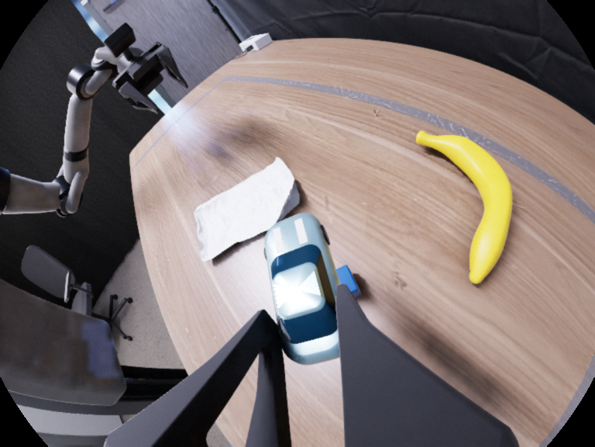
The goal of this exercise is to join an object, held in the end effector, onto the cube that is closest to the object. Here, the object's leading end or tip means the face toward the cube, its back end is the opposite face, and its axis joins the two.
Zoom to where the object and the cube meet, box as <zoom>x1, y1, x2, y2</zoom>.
<zoom>200, 140, 420, 360</zoom>
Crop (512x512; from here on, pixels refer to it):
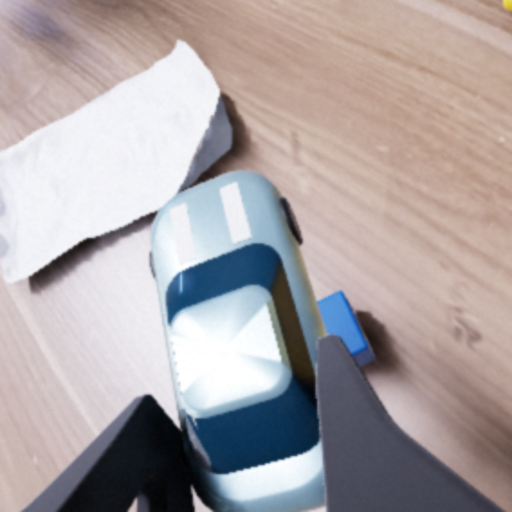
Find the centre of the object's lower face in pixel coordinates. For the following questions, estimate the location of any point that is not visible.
(255, 342)
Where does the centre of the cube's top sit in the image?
(324, 332)
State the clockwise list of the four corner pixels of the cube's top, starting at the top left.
(280, 318), (341, 287), (370, 347), (306, 378)
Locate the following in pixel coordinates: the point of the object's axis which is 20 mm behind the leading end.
(218, 313)
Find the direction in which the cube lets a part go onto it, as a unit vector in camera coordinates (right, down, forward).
[0.37, 0.45, 0.81]
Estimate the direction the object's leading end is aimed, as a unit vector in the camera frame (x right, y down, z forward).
[0.37, 0.49, 0.79]
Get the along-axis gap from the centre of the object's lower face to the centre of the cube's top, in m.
0.088 m
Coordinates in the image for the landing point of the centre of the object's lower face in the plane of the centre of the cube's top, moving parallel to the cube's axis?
(334, 392)
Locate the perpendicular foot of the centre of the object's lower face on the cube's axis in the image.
(243, 243)
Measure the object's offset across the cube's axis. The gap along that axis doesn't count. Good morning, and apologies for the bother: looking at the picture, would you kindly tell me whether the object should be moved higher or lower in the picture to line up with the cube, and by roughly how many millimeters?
Higher, by 23 mm
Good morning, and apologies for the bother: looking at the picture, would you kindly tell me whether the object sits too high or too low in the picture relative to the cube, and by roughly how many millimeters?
Too low, by 23 mm
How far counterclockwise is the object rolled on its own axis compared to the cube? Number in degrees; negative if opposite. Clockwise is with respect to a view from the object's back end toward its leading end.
-7
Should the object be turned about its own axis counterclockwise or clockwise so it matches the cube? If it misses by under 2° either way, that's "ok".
Counterclockwise
